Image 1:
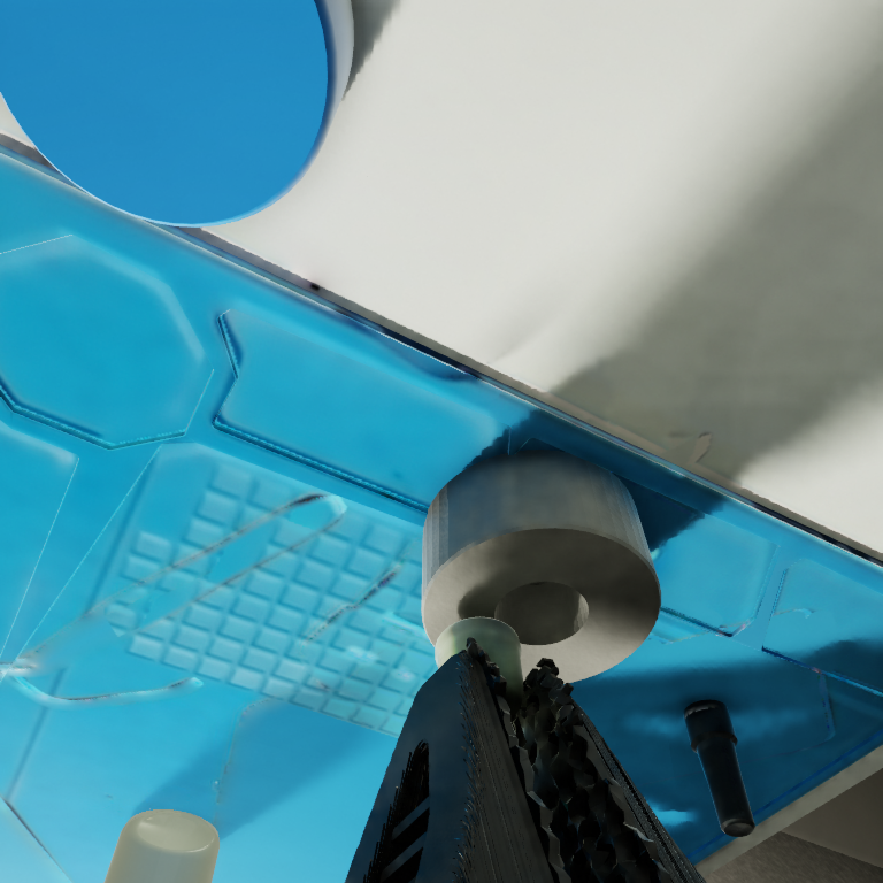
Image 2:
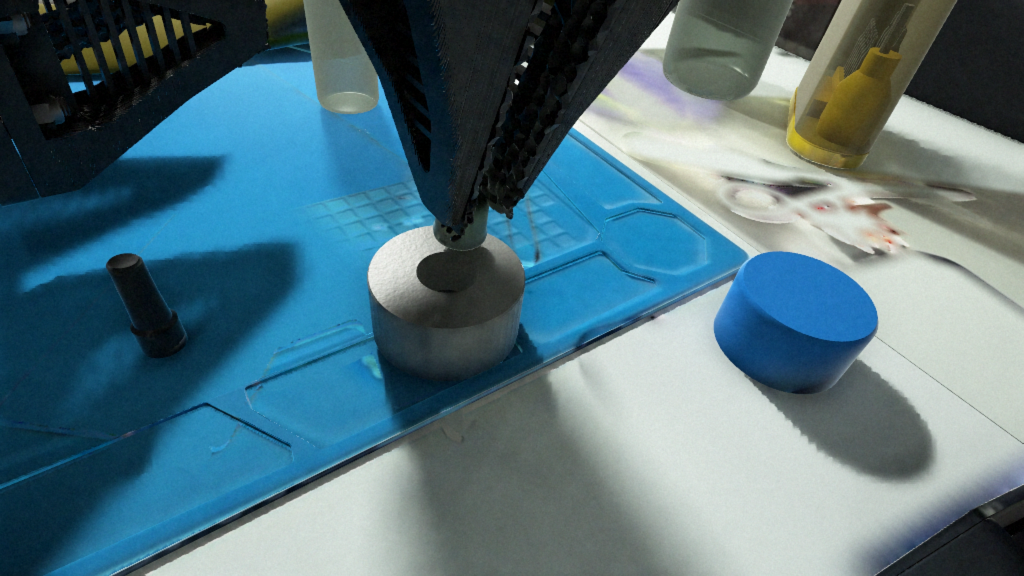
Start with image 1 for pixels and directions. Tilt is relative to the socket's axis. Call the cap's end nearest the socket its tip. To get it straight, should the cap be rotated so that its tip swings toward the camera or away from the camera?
Toward the camera

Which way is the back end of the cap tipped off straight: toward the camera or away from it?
The back end is tipped toward the camera.

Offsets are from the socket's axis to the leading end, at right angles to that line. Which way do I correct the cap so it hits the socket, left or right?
right

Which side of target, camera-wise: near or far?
Far.

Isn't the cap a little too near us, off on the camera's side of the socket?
No

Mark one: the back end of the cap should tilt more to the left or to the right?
left

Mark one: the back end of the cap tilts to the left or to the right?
right

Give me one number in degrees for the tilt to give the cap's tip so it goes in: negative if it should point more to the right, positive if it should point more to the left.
-2.6°
